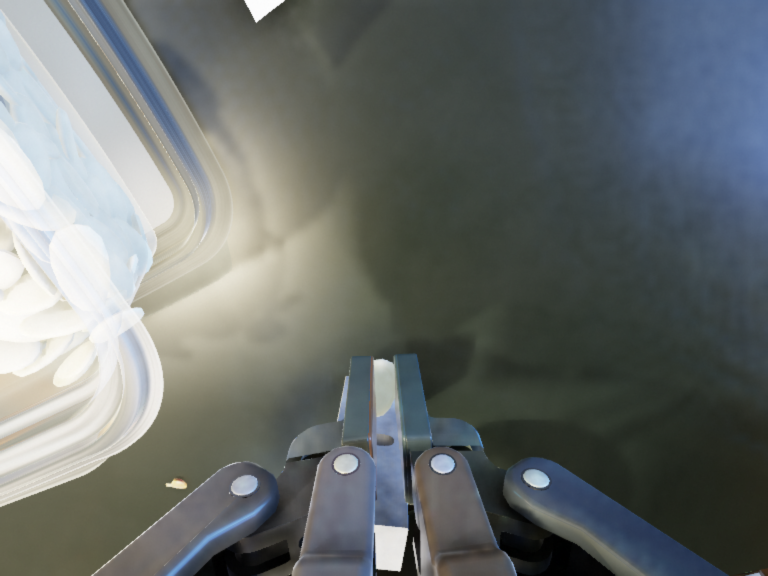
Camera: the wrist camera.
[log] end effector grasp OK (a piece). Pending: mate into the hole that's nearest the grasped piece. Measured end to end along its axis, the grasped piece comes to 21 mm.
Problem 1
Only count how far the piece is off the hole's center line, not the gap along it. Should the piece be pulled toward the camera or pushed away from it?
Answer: pulled
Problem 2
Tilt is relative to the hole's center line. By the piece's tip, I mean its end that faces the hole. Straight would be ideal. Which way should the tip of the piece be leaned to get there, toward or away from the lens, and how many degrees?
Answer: Away from the lens, 7°
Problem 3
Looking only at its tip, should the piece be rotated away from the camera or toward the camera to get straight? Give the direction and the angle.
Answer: Away from the camera, 7°
